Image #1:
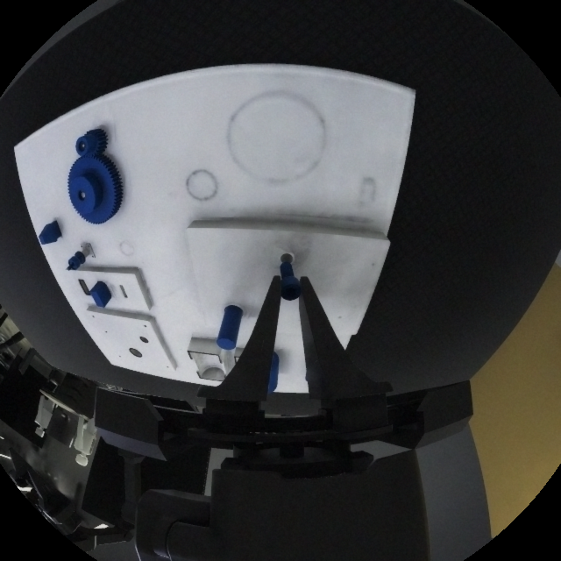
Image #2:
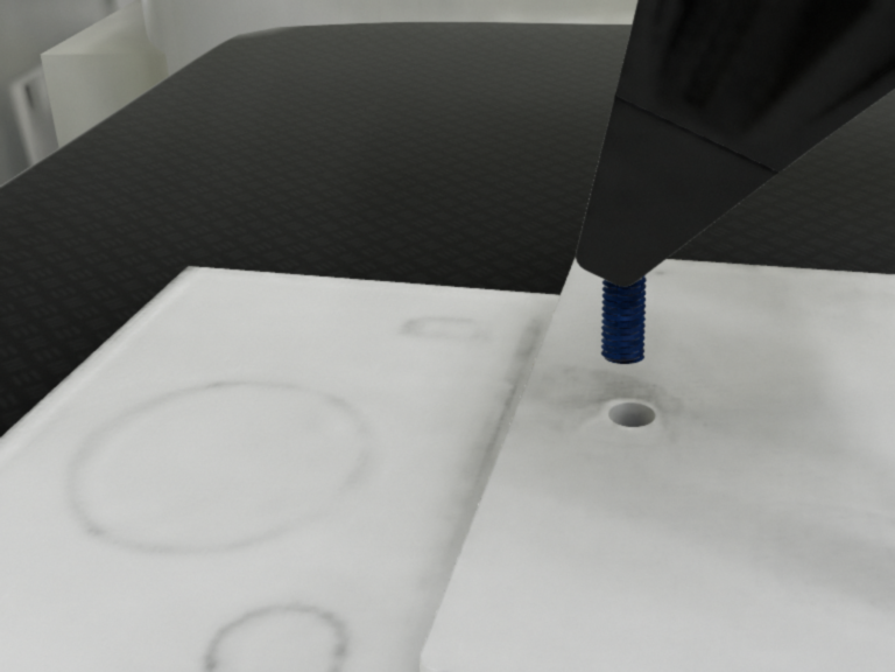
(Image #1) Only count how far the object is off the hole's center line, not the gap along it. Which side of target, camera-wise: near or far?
Near.

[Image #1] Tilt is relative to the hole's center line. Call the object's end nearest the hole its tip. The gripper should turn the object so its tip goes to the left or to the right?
So the tip goes to the right.

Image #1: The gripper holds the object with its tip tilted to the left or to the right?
The tip is tilted to the left.
